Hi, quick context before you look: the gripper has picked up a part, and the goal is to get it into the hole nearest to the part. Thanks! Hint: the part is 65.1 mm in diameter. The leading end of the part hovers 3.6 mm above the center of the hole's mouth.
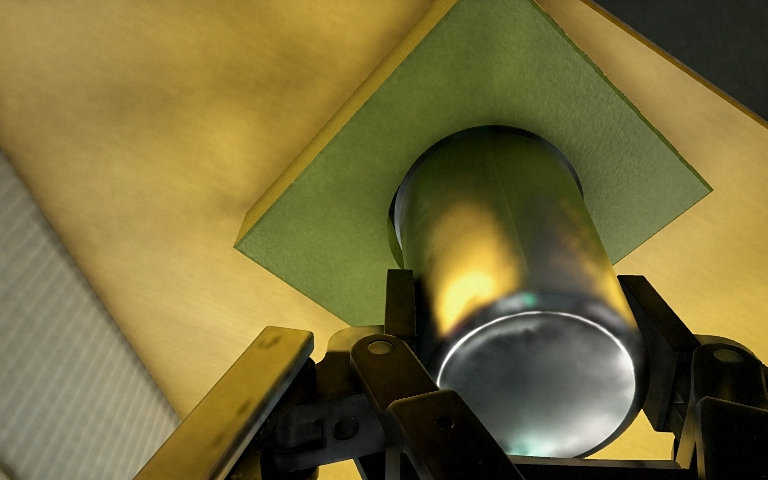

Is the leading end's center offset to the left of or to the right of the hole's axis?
right
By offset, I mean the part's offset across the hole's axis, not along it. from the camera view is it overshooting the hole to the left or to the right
to the right
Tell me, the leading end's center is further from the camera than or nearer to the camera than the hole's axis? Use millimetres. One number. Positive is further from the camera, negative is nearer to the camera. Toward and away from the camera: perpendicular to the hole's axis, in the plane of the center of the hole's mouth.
-6.7
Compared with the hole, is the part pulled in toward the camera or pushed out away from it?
Pulled in
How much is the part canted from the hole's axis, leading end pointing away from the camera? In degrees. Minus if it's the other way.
6
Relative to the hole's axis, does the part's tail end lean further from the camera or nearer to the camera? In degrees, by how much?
nearer, 6°
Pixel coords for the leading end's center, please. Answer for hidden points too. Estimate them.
[487, 215]
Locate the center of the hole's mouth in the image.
[484, 227]
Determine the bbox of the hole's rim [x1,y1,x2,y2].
[386, 136, 583, 304]
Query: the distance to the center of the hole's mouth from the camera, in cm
22.7 cm
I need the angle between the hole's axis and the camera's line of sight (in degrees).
33°
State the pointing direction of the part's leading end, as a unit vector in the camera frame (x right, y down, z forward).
[0.03, -0.46, 0.89]
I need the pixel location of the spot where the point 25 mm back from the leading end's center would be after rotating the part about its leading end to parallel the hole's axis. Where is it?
[498, 256]
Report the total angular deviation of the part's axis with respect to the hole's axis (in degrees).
6°
